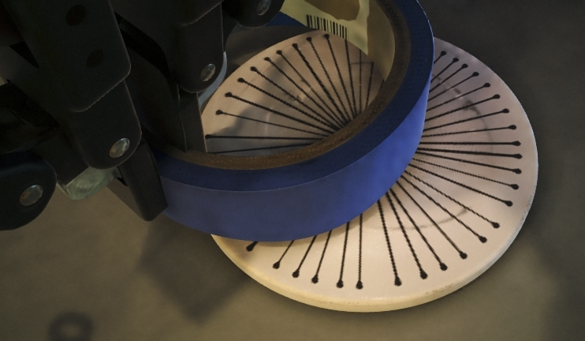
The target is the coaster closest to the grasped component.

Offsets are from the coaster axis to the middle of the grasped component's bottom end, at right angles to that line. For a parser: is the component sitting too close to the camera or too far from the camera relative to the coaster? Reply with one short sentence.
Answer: It is too far from the camera.
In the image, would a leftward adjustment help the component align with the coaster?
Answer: No
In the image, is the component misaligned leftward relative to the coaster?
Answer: Yes
